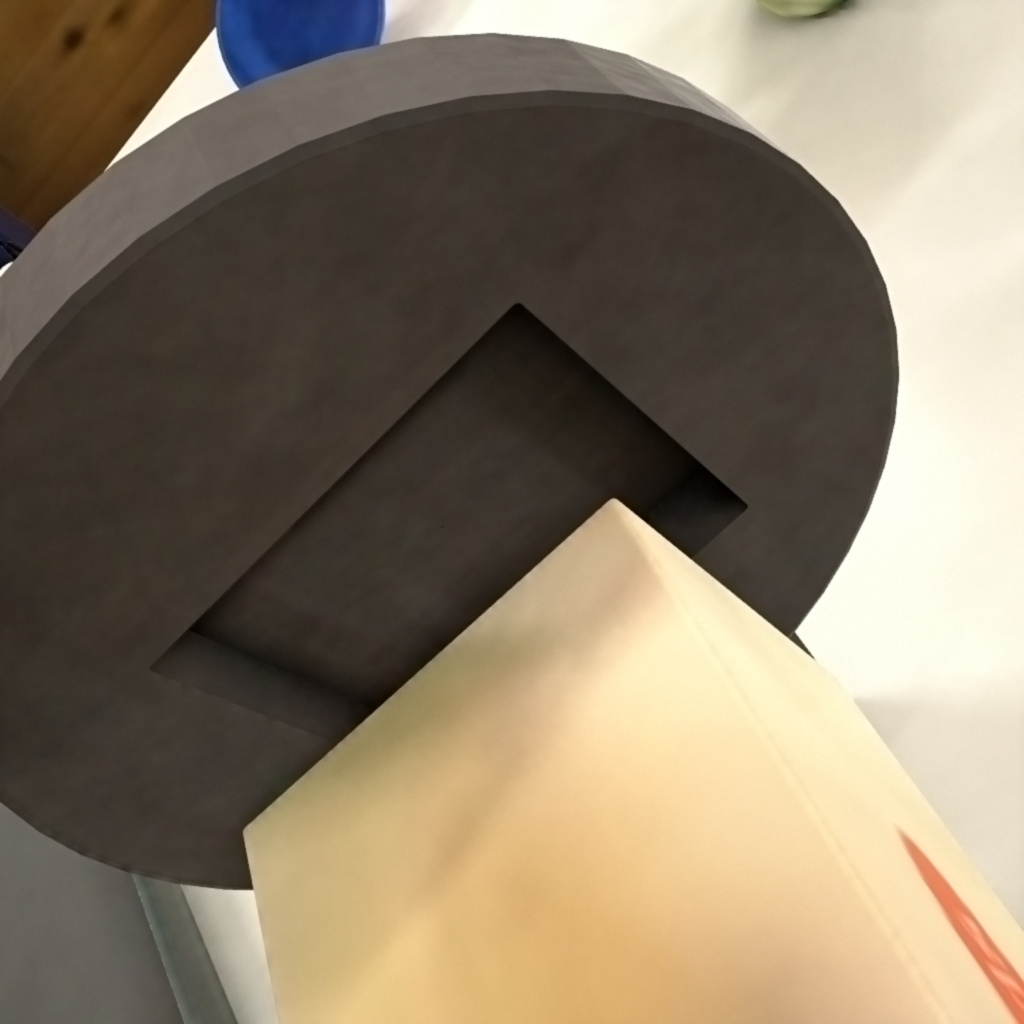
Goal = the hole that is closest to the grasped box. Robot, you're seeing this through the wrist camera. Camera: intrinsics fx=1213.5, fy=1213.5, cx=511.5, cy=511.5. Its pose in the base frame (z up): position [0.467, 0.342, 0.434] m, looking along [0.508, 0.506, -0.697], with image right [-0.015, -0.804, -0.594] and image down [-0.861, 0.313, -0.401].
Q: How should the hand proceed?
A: Tilt the grasped box's back end 3° to the right and 4° away from the viewer, pivoting on its leading end. Move the grasped box 18.0 mm toward the viewer. Then push it straight in.
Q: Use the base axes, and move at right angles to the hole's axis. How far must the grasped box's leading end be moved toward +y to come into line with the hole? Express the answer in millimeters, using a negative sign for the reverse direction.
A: -6.4
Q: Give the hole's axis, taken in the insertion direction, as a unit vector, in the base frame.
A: [0.89, 0.45, 0.00]
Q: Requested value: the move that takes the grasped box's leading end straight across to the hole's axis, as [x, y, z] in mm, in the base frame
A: [3.3, -6.4, 16.5]
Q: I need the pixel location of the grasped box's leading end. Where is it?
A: (556, 747)
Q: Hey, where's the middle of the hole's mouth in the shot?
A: (472, 581)
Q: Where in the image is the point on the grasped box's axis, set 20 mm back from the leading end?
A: (609, 860)
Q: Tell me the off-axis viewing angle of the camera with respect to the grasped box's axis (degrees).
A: 53
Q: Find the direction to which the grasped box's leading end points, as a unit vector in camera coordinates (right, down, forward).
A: [-0.32, -0.60, 0.74]
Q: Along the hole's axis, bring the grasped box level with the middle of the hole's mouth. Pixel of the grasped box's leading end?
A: (505, 651)
